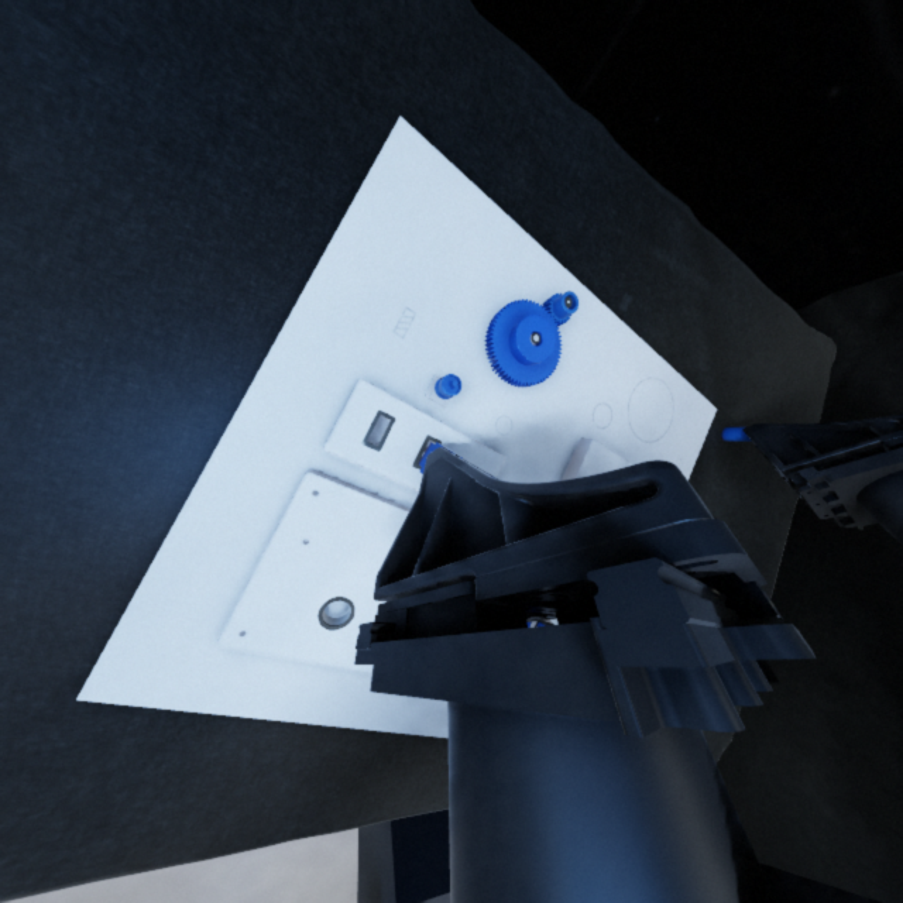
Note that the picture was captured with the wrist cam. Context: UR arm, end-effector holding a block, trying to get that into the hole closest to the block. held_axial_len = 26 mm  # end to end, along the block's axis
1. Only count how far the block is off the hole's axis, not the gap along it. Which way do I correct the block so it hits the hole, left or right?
right
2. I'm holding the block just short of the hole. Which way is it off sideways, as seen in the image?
Left.
